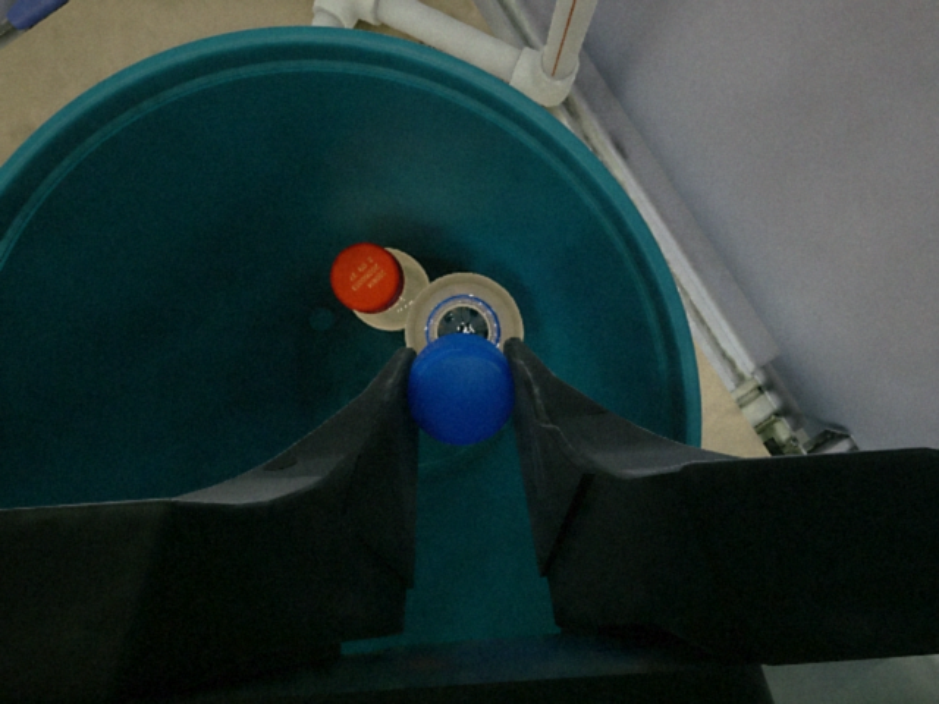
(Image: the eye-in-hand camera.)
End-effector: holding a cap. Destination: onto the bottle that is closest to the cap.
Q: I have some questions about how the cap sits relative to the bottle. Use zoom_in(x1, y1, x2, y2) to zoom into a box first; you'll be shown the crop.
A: zoom_in(310, 290, 520, 500)
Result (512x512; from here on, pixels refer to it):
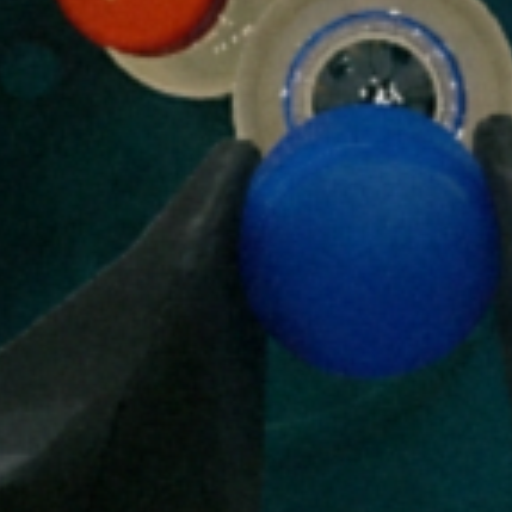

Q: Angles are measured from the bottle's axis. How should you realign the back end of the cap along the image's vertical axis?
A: Tilt it up

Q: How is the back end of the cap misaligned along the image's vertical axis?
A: Tilted down

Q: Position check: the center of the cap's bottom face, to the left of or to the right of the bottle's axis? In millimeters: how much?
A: 0.1 mm right

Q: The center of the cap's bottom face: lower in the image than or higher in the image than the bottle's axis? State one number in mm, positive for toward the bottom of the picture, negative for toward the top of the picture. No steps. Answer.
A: 15.4

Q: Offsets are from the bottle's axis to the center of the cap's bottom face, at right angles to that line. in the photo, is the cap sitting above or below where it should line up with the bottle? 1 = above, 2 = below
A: 2
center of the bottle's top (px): (373, 101)
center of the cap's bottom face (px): (369, 224)
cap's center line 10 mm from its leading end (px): (370, 254)
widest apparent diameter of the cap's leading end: 250 px
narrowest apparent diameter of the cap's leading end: 234 px
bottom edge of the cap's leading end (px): (369, 339)
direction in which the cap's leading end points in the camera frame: [-0.04, -0.27, 0.96]
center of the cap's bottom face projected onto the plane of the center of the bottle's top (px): (373, 198)
